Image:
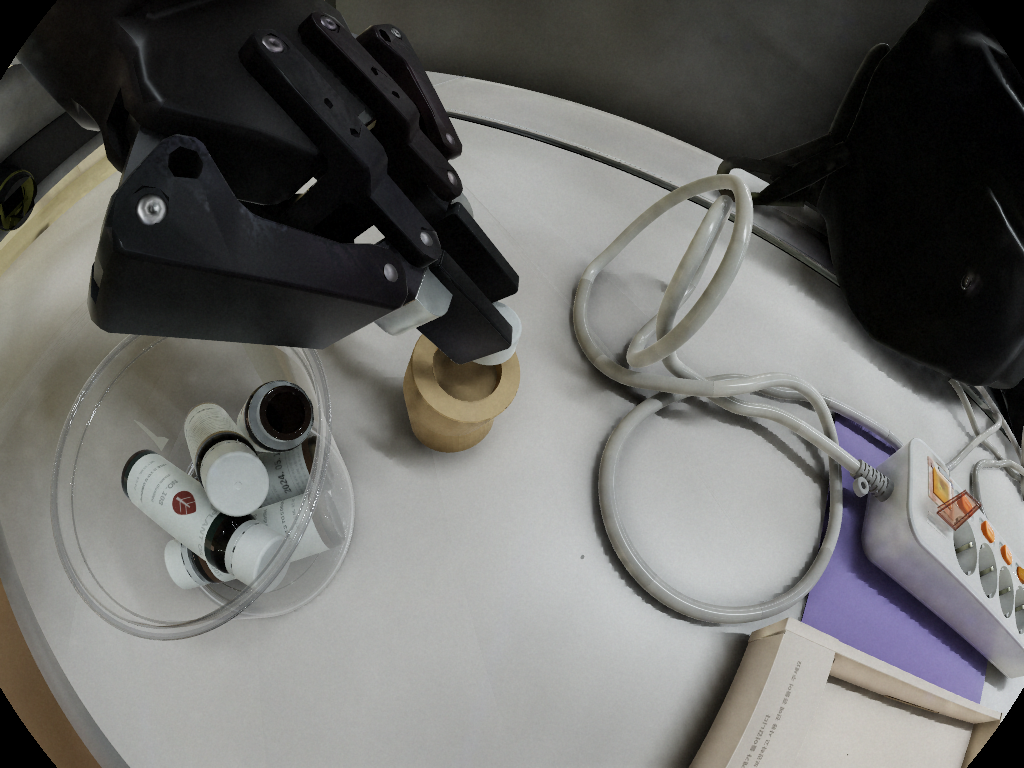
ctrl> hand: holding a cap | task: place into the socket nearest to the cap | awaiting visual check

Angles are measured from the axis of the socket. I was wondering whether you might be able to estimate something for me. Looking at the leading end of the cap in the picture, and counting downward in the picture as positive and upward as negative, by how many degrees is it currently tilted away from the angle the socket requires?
+14°
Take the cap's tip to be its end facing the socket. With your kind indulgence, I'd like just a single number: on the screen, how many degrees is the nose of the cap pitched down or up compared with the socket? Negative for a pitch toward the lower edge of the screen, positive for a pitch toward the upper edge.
-14°
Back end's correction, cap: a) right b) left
a
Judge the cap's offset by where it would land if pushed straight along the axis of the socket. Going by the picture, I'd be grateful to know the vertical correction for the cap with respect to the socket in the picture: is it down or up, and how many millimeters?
Down, 8.0 mm
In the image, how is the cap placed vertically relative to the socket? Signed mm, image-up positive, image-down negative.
+8.0 mm
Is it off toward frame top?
Yes
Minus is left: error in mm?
4.4 mm
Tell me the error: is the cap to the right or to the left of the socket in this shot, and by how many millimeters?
To the right, 4.4 millimeters
